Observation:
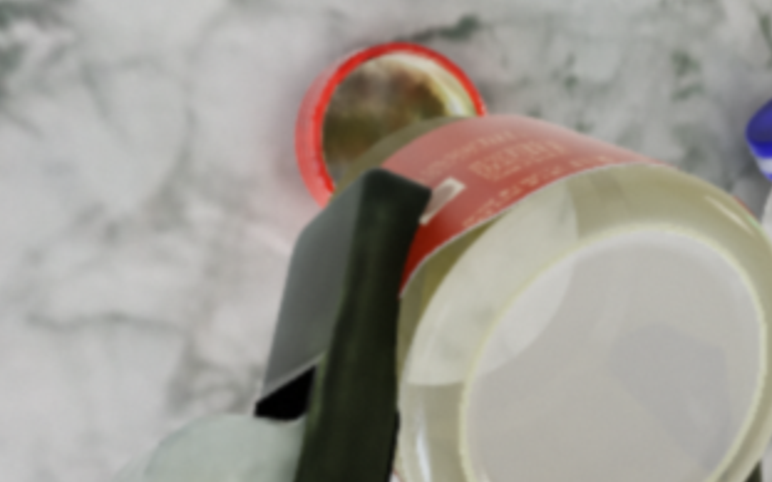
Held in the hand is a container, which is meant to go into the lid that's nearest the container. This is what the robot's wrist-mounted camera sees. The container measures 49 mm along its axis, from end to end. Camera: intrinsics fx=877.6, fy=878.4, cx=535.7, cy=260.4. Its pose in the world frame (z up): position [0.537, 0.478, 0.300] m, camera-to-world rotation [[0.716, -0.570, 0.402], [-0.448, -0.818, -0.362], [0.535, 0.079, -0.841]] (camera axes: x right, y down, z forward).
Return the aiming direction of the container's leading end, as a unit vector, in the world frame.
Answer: [0.21, 0.12, -0.97]

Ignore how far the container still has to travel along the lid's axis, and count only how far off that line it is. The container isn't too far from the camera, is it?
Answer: No, it isn't.

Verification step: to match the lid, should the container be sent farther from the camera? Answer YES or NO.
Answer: YES

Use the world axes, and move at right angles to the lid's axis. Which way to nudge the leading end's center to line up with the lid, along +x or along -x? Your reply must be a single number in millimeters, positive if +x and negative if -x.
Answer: 31

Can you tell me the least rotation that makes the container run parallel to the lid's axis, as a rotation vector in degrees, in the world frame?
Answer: [-7, 12, 0]
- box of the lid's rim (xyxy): [320, 49, 487, 231]
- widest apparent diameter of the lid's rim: 183 px
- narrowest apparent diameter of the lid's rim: 165 px
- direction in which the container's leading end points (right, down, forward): [-0.43, -0.29, 0.86]

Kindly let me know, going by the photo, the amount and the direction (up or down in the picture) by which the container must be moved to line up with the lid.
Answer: Up, 20 mm

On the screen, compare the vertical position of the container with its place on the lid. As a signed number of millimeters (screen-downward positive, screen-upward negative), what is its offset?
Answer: +20 mm
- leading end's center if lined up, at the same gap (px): (594, 126)
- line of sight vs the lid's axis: 24.3°
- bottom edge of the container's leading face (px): (442, 383)

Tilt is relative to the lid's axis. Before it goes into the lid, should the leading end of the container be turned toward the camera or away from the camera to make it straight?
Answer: toward

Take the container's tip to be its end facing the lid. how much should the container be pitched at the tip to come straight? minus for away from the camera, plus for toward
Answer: +6.3°
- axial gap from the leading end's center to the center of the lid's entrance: 71 mm
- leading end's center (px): (453, 255)

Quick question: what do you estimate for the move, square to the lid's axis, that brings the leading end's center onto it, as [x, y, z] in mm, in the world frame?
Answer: [31.2, 3.1, 0.0]

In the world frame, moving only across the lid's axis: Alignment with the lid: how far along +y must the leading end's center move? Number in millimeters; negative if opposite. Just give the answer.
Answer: 3
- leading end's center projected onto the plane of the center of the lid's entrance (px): (301, 230)
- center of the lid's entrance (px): (408, 141)
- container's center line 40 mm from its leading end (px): (585, 365)

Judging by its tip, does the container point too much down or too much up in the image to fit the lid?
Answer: up

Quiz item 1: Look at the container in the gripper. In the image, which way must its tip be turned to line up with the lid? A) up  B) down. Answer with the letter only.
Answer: B
